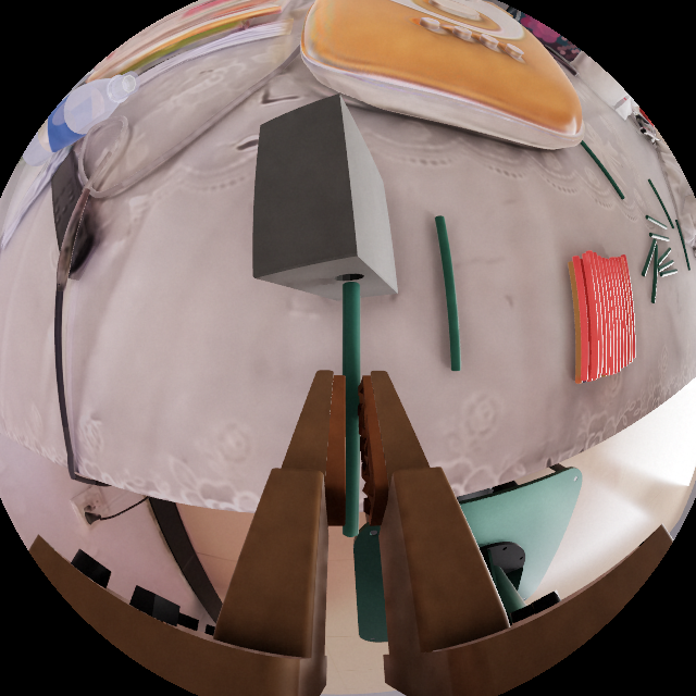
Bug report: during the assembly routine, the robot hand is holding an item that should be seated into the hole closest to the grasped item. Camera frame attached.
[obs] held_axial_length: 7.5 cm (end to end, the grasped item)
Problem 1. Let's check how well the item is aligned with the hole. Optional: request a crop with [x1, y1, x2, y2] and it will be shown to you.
[260, 250, 410, 400]
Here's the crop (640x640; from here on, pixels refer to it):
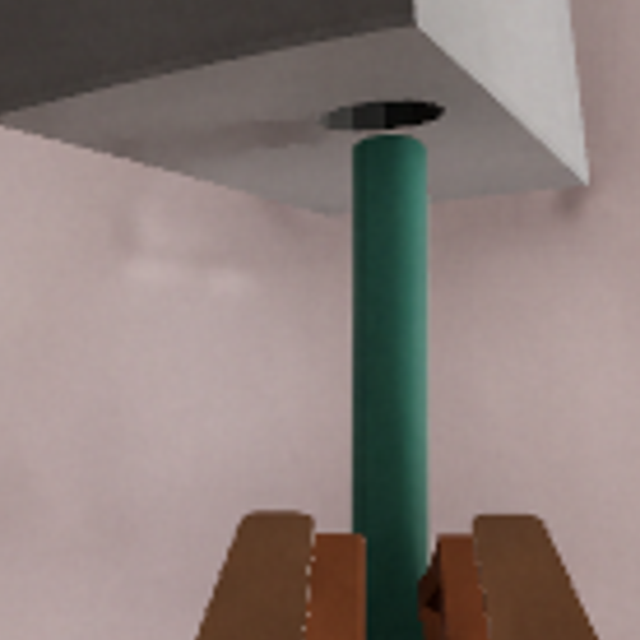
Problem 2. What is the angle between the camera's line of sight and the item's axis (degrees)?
71 degrees
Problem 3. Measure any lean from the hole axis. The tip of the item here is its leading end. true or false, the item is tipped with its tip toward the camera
false
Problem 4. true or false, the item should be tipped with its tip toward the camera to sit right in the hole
true
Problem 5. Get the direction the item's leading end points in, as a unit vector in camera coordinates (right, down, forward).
[0.00, -1.00, 0.08]
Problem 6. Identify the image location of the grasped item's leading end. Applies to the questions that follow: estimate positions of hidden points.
(389, 144)
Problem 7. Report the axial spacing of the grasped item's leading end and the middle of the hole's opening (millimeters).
1.9 mm
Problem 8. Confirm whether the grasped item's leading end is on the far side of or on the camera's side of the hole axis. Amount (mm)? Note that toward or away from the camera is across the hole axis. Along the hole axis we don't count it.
0.0 mm
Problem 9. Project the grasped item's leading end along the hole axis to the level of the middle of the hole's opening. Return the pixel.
(387, 116)
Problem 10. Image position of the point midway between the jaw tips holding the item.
(390, 615)
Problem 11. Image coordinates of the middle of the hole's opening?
(381, 116)
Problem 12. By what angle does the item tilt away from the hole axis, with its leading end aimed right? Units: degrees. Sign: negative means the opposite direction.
5
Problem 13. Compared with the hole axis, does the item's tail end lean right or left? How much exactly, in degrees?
left, 5 degrees
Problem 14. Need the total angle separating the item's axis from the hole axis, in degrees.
8 degrees
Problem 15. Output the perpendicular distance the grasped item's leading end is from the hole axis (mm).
0.4 mm
